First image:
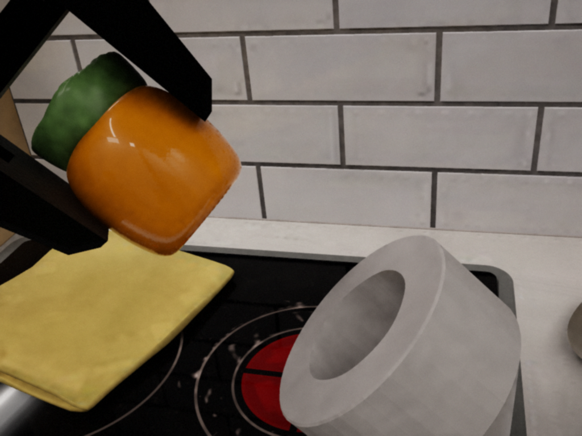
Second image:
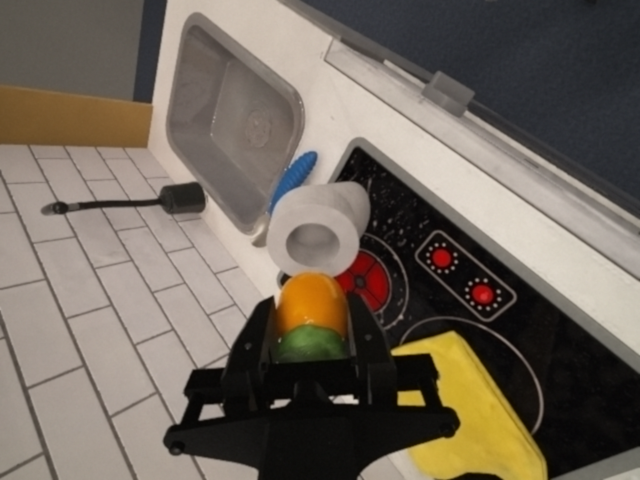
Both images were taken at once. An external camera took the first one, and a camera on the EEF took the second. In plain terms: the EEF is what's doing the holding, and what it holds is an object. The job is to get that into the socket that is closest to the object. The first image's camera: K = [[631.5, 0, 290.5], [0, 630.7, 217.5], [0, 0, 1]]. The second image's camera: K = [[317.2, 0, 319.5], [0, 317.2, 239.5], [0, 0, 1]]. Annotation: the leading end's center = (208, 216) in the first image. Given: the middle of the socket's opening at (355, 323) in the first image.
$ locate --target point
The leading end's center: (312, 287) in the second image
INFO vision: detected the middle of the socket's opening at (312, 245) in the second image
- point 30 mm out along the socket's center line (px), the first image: (281, 262)
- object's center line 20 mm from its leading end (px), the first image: (150, 166)
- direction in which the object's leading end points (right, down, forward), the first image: [0.75, 0.65, 0.10]
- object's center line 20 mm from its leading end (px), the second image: (312, 316)
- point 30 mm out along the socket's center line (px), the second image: (311, 271)
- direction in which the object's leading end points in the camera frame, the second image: [-0.01, -0.67, 0.74]
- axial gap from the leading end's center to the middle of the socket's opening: 56.3 mm
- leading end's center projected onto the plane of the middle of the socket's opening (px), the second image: (314, 234)
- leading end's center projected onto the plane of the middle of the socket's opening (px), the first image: (359, 340)
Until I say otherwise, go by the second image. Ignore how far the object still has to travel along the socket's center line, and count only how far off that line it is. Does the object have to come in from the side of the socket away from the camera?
No
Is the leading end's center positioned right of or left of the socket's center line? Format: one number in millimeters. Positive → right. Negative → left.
0.7
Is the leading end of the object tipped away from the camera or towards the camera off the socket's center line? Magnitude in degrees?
8 degrees towards
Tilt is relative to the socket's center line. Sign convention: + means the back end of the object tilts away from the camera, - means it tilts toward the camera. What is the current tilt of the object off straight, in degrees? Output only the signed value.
+8
